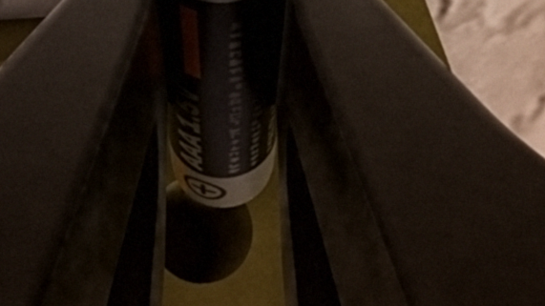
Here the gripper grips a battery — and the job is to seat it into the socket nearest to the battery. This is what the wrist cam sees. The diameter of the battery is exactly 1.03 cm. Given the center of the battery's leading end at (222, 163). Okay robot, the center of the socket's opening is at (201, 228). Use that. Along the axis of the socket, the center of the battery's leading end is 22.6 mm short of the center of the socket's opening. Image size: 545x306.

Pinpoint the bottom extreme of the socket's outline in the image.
(201, 283)
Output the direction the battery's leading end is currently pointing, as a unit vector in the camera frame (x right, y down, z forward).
[0.03, 0.51, 0.86]
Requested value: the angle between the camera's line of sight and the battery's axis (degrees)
22 deg
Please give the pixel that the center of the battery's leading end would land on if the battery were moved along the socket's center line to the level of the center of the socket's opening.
(176, 203)
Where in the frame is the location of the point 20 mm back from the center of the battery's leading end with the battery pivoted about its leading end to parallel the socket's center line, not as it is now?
(283, 112)
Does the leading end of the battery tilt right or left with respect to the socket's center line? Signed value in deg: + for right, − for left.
+15
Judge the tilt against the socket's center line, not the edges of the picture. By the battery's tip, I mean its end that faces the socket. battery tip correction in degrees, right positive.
-15
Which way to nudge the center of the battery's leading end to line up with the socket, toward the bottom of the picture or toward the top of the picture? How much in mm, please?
Down, 3.0 mm
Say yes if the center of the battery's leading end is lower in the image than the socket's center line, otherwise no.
No
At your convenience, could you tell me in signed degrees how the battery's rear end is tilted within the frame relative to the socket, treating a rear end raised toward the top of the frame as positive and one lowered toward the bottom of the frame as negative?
+10°
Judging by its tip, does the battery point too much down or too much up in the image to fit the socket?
down
